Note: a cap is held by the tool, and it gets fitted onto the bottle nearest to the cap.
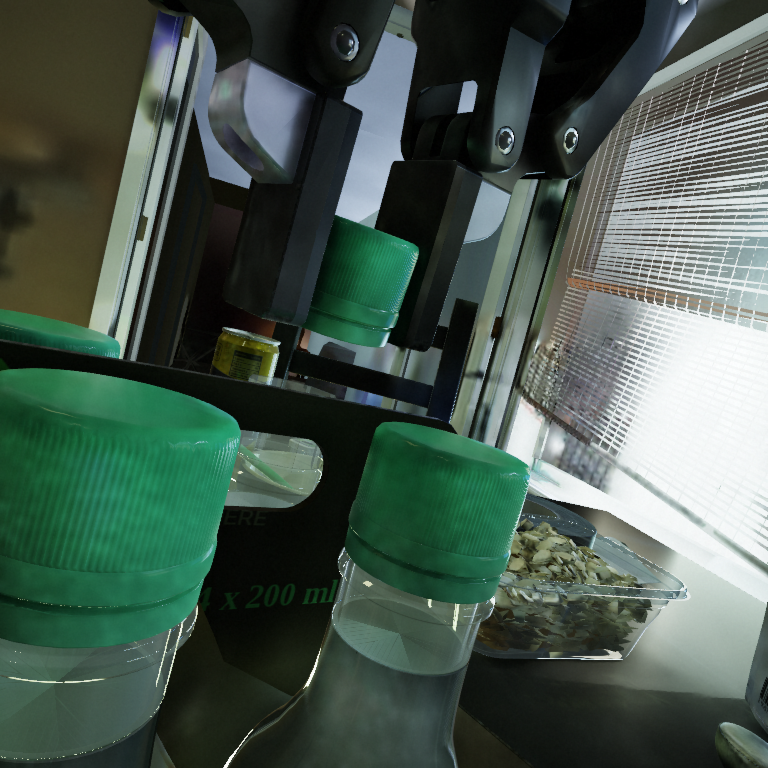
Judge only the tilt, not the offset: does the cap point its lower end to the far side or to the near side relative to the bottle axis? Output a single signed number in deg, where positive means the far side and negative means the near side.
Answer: 9
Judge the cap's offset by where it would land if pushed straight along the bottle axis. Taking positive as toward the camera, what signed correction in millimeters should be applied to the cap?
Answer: -14.2 mm
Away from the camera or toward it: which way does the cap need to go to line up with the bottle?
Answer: away
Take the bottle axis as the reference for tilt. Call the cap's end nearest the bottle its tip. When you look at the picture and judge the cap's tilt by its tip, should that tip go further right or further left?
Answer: The tip should go further right.
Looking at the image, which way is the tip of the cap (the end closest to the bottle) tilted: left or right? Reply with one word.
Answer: left
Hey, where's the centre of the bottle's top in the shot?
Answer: [293, 386]
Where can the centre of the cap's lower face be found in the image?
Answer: [326, 324]
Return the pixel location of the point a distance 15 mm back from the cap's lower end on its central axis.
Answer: [350, 252]
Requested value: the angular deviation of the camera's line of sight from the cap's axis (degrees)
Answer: 81
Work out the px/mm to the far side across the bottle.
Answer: 0.5
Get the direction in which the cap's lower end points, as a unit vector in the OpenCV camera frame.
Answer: [-0.33, 0.92, 0.22]
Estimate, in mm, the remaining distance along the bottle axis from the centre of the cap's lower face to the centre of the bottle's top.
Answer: 15.5 mm
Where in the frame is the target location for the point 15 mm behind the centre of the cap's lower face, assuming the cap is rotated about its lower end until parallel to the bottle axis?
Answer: [345, 251]
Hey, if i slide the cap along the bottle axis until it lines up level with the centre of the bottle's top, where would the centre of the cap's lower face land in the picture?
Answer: [306, 398]
